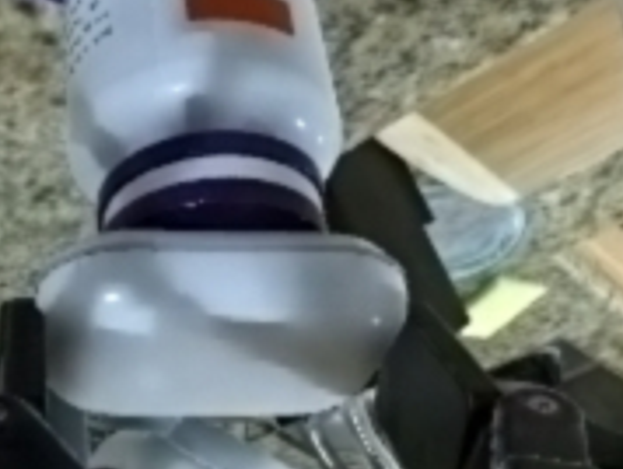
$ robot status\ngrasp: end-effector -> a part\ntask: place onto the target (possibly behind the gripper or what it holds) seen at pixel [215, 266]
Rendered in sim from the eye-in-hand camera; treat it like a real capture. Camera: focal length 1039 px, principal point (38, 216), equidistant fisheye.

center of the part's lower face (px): (213, 281)
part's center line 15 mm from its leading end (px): (219, 361)
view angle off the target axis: 60°
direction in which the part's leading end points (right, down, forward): [0.02, -0.83, 0.55]
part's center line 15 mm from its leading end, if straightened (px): (221, 362)
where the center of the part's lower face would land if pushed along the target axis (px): (213, 274)

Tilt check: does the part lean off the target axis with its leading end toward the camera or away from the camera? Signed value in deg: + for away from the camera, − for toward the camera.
1

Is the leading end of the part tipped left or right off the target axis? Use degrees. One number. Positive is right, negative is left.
1

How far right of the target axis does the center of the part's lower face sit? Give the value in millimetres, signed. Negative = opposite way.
-0.5

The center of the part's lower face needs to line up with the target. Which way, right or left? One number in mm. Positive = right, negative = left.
0.5
